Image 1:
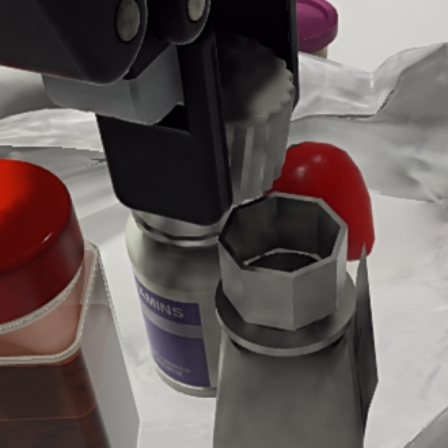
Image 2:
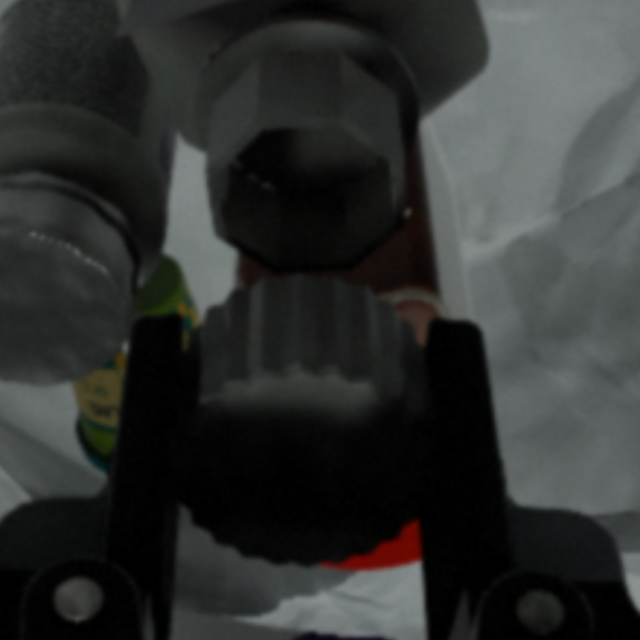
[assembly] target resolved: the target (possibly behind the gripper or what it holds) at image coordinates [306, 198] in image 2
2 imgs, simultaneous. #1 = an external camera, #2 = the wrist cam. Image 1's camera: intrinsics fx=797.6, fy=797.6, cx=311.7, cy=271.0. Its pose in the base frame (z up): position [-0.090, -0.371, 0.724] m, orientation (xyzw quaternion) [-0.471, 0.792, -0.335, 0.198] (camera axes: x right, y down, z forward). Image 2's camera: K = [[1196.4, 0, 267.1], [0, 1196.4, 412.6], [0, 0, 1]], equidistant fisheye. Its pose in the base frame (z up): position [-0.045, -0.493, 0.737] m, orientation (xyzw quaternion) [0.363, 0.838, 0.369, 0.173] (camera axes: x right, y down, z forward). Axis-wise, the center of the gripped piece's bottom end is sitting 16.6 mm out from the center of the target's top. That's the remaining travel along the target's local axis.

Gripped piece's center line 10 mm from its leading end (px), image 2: (303, 428)
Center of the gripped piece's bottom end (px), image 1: (202, 152)
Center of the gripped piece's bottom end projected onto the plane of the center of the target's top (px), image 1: (210, 215)

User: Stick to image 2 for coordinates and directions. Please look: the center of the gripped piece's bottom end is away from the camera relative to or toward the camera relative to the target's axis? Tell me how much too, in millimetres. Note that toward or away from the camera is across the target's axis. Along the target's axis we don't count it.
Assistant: 17.0 mm away
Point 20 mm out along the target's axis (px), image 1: (281, 154)
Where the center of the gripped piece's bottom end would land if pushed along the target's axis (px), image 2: (303, 294)
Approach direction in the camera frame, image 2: [0.02, -0.74, 0.67]
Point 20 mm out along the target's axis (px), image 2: (307, 301)
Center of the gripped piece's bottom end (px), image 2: (303, 380)
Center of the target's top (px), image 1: (283, 232)

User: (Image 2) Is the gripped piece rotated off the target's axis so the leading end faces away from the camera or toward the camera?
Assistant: Away

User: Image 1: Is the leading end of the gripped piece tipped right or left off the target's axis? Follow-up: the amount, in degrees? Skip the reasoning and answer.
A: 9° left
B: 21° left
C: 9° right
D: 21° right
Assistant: A

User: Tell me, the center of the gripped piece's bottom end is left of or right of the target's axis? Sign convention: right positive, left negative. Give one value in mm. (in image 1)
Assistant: -15.4
